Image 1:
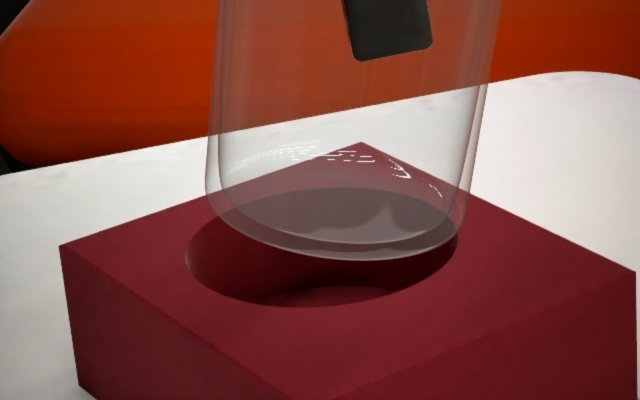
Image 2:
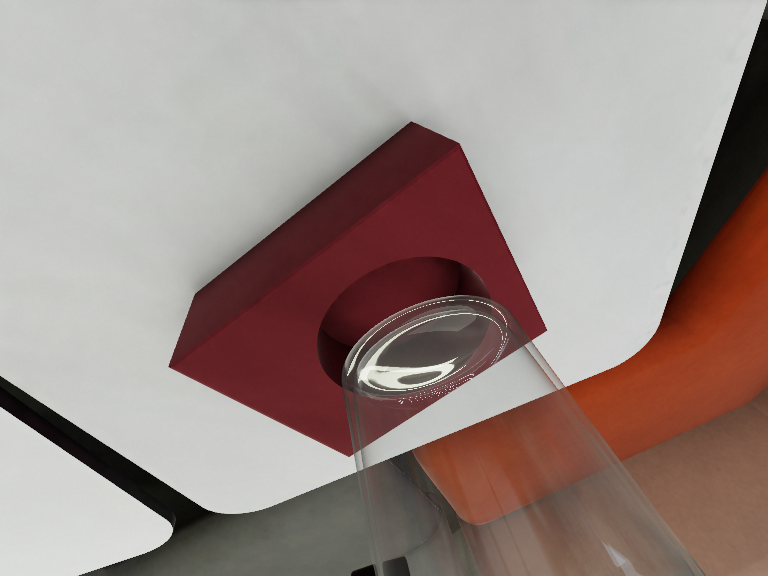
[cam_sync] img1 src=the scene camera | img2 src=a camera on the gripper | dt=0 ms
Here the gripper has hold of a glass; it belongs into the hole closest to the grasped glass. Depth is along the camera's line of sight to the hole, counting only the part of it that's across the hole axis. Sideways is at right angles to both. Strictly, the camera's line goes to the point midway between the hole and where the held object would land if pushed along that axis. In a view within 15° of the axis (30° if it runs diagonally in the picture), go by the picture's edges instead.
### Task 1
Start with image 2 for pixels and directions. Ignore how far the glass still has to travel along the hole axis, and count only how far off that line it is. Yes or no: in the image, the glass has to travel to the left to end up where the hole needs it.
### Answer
Yes

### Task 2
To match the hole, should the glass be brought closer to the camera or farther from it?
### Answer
Closer

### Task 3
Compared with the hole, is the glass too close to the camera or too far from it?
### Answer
Too far

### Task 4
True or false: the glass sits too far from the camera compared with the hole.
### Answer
True

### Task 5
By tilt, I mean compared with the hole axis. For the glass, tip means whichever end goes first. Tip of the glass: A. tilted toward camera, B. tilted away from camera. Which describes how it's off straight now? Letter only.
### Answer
A

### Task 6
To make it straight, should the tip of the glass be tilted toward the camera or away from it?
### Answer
The tip should be tilted 10° away from the camera.
